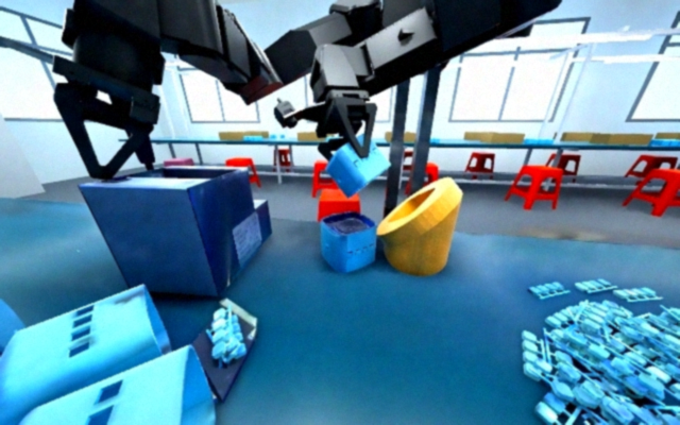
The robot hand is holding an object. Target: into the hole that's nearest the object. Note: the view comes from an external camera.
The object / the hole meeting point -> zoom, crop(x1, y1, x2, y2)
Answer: crop(290, 110, 460, 280)
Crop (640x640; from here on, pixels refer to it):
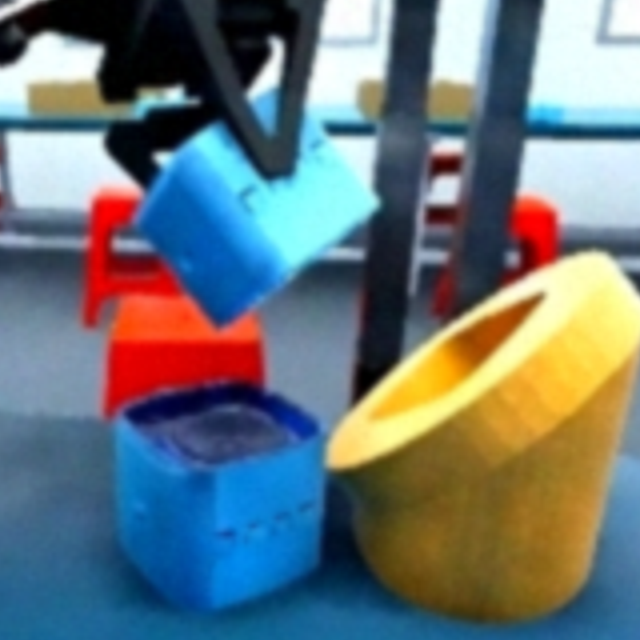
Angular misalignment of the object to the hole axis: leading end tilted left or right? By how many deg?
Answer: left, 2 degrees
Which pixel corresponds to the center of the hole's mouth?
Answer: (451,359)
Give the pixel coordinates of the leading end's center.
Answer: (297,272)
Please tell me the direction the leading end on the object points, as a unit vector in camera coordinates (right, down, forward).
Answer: [0.61, 0.79, 0.01]
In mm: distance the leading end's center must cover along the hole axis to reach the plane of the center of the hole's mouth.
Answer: 72.7 mm
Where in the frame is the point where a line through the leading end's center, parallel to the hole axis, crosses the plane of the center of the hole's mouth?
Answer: (403,400)
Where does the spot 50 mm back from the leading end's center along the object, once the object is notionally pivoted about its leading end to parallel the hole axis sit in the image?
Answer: (223,183)
